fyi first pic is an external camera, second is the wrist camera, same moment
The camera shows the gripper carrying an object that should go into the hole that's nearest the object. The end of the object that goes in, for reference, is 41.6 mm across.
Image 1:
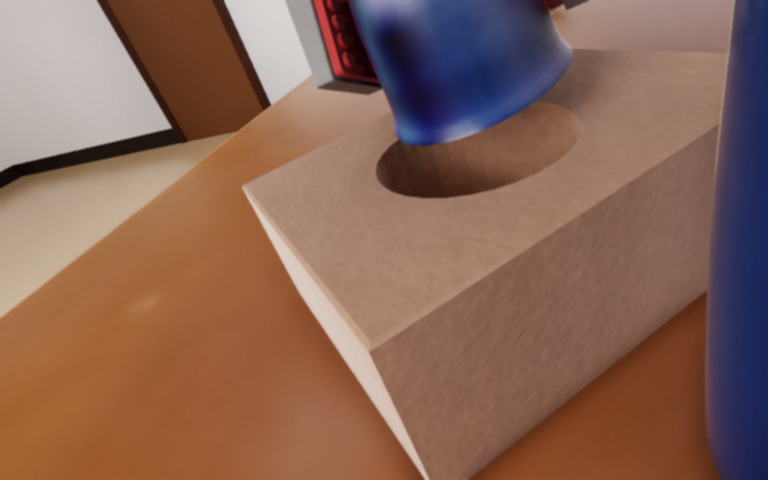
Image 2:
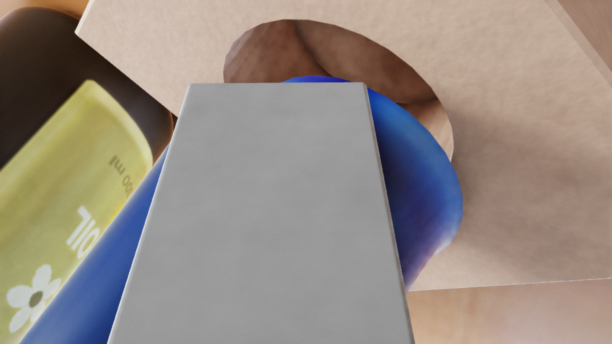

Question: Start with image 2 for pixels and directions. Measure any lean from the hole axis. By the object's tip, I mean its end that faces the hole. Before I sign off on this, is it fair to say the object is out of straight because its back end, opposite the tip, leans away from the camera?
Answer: No

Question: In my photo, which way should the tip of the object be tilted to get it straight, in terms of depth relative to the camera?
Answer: Toward the camera

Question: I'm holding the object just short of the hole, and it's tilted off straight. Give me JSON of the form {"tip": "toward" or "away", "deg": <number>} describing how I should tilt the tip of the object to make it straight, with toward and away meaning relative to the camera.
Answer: {"tip": "toward", "deg": 7}

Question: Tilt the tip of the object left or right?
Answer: Left

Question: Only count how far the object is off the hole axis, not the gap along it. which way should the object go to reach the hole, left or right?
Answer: left

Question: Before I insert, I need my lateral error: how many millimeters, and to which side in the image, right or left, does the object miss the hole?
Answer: 7 mm, right
